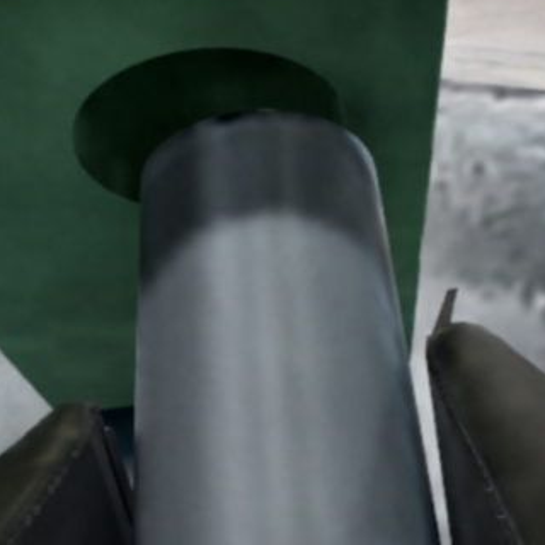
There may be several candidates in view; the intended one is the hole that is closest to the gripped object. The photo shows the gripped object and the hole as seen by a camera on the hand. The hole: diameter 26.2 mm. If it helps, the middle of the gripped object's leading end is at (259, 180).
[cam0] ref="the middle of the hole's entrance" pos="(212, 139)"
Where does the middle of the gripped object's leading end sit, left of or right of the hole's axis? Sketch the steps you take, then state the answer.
Leading end at (259, 180), hole at (212, 139)
Gap along the axis ≈ 5.0 mm
Pushed straight in, it lands at (254, 137)
Its miss has a component of 41.5 px right
Scale that way ≈ 10.37 px/mm
Offset = 41.5 / 10.37 = 4.0 mm
=> Right
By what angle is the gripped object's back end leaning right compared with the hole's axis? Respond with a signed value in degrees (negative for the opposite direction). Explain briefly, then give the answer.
Leading end at (259, 180)
30 mm back along its center line: (282, 490)
If it were straight, that would be at (296, 501)
The difference has a component of 14.1 px left
At about 13.13 px/mm, that's 14.1 / 13.13 = 1.1 mm
Its back end leans asin(1.1 / 30) = 2° that way, so its leading end points right
=> -2
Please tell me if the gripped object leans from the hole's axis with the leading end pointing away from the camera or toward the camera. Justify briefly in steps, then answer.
If it were straight, the gripped object would be seen about 57° from end-on
It's seen about 51° from end-on
Its back end leans 57 - 51 = 6° toward the camera, so its leading end points away from the camera
=> Away
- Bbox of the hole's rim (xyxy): [72, 48, 347, 211]
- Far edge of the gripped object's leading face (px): (263, 247)
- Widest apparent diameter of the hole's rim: 275 px
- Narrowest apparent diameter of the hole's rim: 163 px
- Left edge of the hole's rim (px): (74, 153)
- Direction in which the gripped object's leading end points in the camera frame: [-0.10, -0.80, 0.60]
